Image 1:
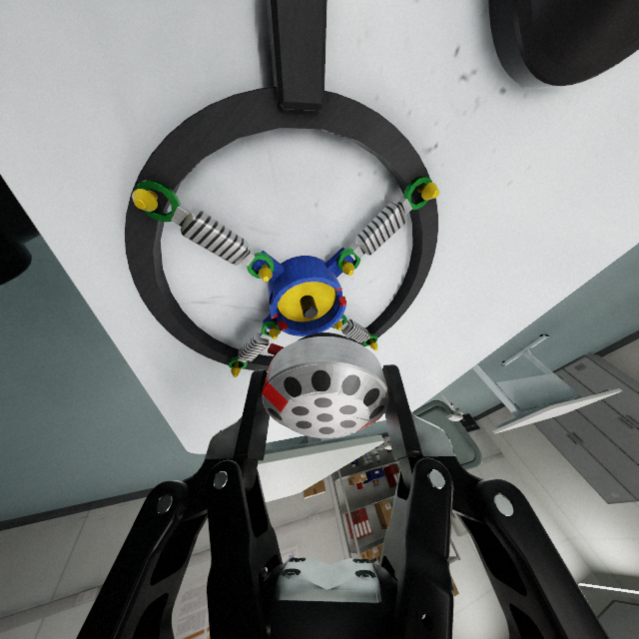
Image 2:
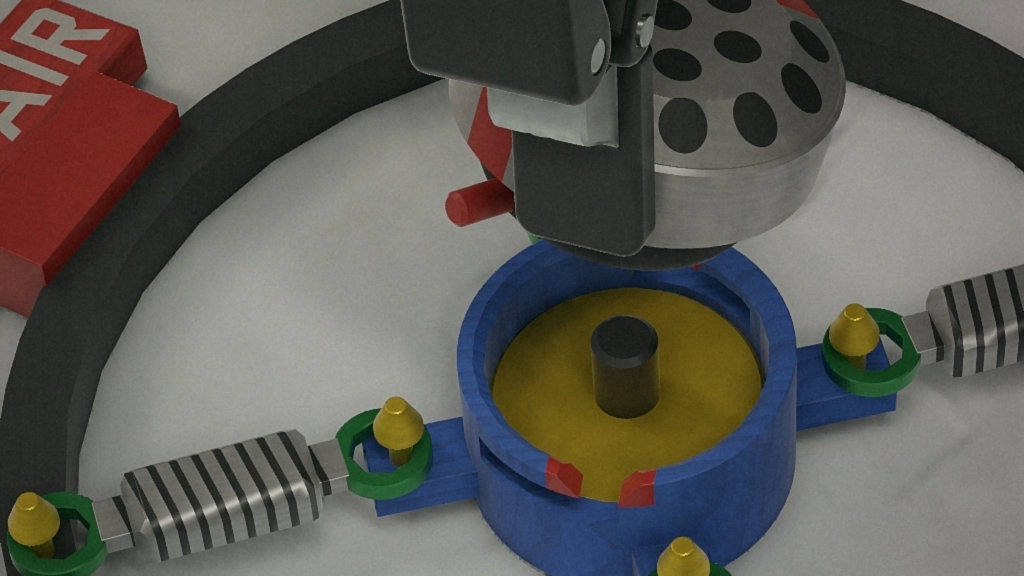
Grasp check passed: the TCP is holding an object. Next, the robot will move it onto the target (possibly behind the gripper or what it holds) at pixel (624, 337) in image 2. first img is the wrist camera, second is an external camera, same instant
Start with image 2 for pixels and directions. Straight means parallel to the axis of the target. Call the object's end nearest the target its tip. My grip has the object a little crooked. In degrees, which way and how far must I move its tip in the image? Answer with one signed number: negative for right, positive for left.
-16°
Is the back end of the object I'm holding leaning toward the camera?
No.
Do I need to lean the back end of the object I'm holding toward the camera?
Yes.
